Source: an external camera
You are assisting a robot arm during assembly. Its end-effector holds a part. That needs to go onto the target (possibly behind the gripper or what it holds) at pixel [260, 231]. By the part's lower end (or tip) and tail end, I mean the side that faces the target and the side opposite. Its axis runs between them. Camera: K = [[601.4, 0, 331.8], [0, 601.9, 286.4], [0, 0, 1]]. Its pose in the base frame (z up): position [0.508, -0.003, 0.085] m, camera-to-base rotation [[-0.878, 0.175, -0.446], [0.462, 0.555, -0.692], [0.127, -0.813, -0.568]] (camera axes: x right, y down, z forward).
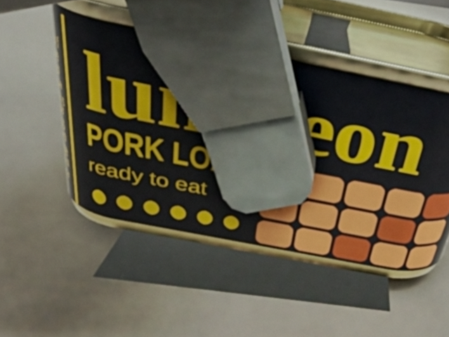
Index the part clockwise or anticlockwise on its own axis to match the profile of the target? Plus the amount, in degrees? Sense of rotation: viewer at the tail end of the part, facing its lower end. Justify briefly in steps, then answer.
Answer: Across its lower end, its midline runs from (91, 176) to (431, 240)
Matched to the target, that would run from (91, 176) to (431, 241)
So it's rolled about 0°
=> 0 deg
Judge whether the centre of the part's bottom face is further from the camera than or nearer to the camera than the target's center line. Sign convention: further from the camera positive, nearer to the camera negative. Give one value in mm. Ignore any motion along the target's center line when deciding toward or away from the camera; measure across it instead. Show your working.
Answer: Lower end at (265, 209), target at (260, 231)
Gap along the axis ≈ 7.0 mm
Pushed straight on, it lands at (263, 231)
Its miss has a component of 0.5 px further from the camera
Scale that way ≈ 1.82 px/mm
Offset = 0.5 / 1.82 = 0.3 mm
=> 0.3
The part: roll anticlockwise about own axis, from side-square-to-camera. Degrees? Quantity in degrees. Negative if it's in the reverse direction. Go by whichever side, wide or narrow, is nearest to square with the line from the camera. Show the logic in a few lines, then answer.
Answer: Across its lower end, its midline runs from (91, 176) to (431, 240)
Square to the camera, that would run from (88, 181) to (429, 235)
So it's rolled about 3° clockwise
=> -3
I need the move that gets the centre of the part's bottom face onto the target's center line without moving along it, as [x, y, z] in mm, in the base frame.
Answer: [0.8, -0.1, 0.0]
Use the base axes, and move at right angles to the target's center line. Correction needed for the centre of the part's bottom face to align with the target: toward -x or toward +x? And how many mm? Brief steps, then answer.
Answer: Move to the right ≈ -0.7 mm, along [-0.91, 0.41, 0.00]
Move further from the camera ≈ -0.3 mm, along [-0.41, -0.91, 0.00]
x: -0.7 × -0.91 + -0.3 × -0.41 = 0.8 mm
=> 0.8 mm +x
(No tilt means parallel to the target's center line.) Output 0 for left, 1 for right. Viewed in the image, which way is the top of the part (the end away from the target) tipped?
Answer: 1
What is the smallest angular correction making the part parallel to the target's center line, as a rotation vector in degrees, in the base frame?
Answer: [2, 3, 0]
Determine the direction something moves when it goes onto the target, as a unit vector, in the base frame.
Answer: [0.00, 0.00, -1.00]
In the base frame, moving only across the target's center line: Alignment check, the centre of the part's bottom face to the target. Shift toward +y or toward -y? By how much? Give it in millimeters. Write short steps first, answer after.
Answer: Move to the right ≈ -0.7 mm, along [-0.91, 0.41, 0.00]
Move further from the camera ≈ -0.3 mm, along [-0.41, -0.91, 0.00]
y: -0.7 × 0.41 + -0.3 × -0.91 = 0.0 mm
=> 0.0 mm
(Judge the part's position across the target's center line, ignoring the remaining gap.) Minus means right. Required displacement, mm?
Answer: 0.7 mm
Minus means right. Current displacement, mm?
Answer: -0.7 mm
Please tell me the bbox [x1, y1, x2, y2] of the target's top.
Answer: [91, 169, 392, 314]
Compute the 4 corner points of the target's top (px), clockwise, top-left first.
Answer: (162, 169), (384, 199), (392, 314), (91, 276)
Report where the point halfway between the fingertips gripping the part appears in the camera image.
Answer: (291, 138)
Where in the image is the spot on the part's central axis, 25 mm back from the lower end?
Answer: (278, 120)
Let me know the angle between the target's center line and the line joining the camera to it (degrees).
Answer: 60
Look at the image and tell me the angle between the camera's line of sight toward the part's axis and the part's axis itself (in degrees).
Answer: 62
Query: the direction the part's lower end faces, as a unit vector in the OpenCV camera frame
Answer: [-0.19, 0.81, 0.56]
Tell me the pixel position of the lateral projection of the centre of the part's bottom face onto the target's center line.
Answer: (262, 209)
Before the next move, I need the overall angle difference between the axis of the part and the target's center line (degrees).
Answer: 4
